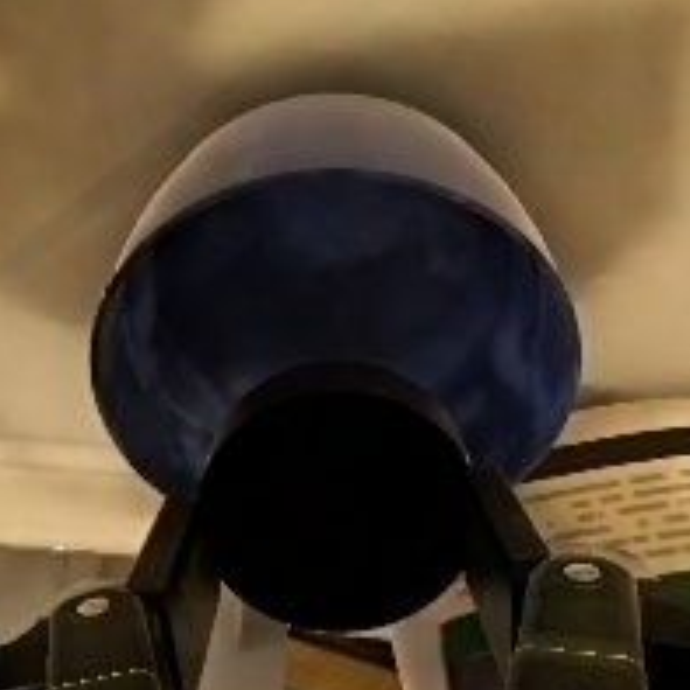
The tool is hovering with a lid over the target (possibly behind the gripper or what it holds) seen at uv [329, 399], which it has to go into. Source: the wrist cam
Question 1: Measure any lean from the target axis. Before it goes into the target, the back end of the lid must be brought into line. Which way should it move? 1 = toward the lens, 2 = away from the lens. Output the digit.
2

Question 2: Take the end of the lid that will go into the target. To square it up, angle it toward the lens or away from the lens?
Toward the lens

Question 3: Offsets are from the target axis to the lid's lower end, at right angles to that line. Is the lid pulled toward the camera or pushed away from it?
pulled

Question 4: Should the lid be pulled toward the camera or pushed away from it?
pushed

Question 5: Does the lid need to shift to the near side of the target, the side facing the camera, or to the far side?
far
